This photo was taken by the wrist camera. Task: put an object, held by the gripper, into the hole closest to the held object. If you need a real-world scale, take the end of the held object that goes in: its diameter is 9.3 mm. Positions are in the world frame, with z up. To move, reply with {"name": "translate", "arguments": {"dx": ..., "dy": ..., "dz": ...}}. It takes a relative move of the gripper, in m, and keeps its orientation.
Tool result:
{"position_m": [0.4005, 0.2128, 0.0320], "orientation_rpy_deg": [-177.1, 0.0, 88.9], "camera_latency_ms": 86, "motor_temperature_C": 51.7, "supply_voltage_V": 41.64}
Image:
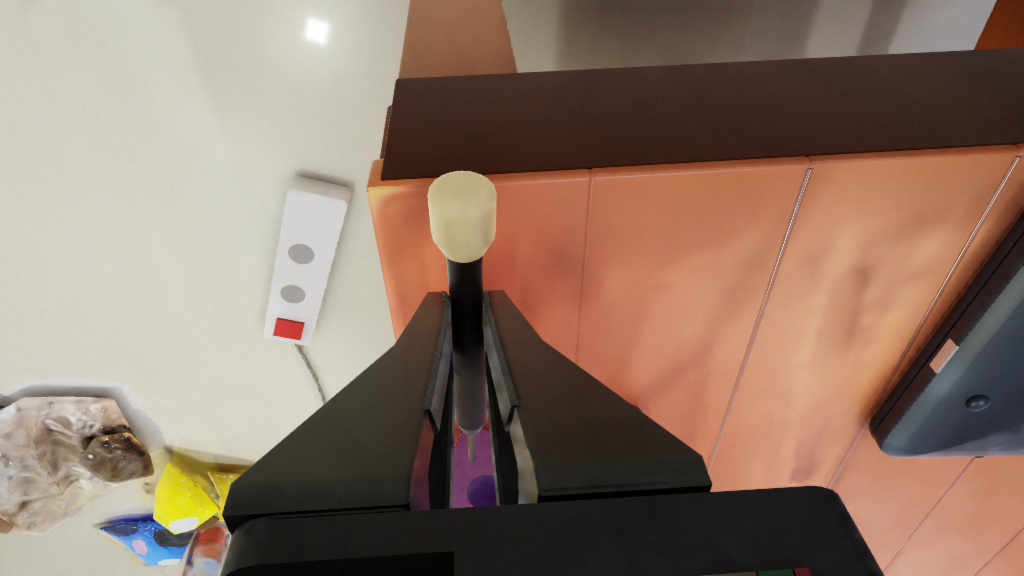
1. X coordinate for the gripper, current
0.4005 m
